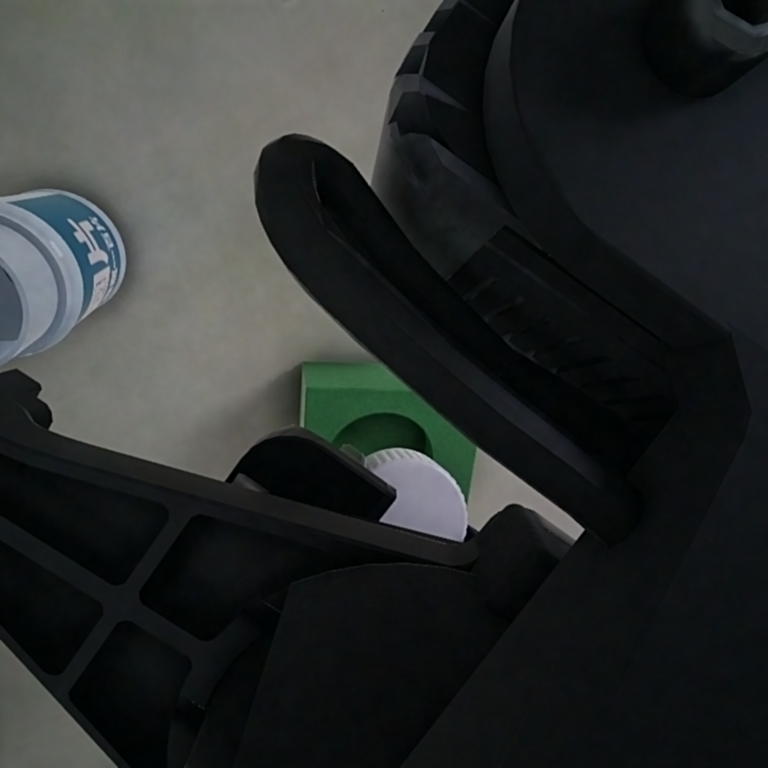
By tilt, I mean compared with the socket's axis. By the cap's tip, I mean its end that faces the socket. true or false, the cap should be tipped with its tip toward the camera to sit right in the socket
true
